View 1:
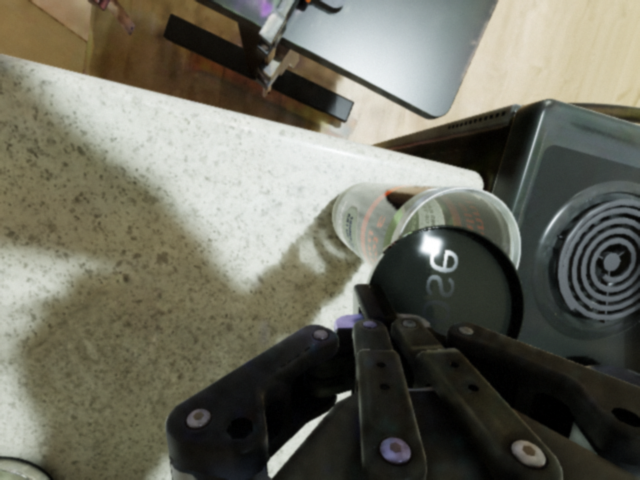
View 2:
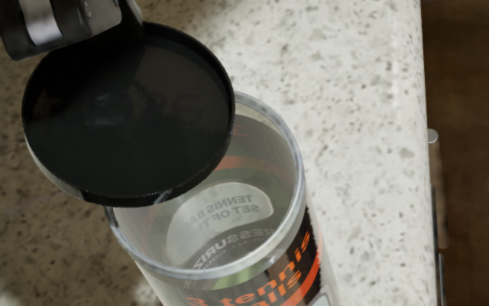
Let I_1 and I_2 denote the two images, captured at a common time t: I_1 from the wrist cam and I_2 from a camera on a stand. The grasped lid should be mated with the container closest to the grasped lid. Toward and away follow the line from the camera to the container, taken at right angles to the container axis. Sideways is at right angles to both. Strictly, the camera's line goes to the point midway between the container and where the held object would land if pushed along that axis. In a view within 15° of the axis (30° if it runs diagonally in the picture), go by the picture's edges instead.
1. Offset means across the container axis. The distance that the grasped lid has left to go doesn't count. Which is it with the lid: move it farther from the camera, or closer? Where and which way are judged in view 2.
Move it closer to the camera, 24.0 mm.
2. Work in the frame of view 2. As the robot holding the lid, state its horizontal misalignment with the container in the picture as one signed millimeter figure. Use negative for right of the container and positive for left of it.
+13.4 mm
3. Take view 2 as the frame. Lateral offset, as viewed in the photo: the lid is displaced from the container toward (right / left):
Left
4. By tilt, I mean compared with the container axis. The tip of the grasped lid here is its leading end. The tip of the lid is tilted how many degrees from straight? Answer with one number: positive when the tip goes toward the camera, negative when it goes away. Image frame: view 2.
+2°
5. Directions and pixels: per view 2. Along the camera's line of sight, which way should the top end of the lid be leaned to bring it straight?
Toward the camera
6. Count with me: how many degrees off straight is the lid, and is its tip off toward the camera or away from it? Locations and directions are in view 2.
2 degrees, toward the camera.
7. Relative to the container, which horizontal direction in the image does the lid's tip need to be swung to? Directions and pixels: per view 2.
Right
